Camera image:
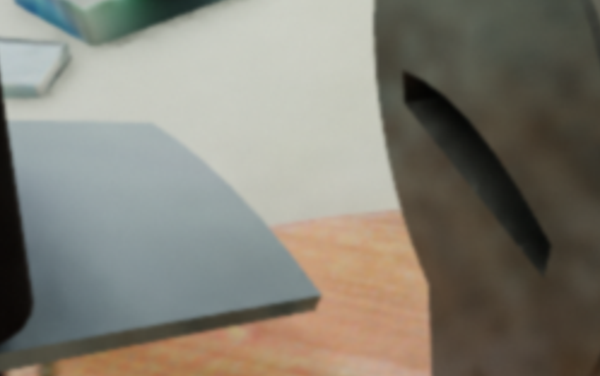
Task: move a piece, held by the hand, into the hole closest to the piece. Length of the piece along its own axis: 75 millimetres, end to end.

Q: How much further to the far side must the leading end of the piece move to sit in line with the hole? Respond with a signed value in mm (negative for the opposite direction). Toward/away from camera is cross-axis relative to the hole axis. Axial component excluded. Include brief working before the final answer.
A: Leading end at [227, 201], hole at [466, 150]
Gap along the axis ≈ 26.9 mm
Pushed straight in, it lands at [464, 150]
Its miss has a component of 2.1 px to the far side
Scale that way ≈ 3.39 px/mm
Offset = 2.1 / 3.39 = 0.6 mm
So: -0.6

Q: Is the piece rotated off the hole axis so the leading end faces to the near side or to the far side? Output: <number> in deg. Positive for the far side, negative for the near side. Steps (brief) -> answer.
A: If it were straight, the piece would be seen about 84° from end-on
It's seen about 60° from end-on
Its rear end leans 84 - 60 = 24° to the near side, so its leading end points to the far side
So: 24

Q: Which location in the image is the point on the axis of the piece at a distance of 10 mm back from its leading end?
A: [131, 208]

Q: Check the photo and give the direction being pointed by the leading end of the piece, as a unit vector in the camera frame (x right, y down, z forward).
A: [0.69, -0.16, 0.71]

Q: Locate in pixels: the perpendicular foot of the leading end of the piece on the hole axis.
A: [228, 200]
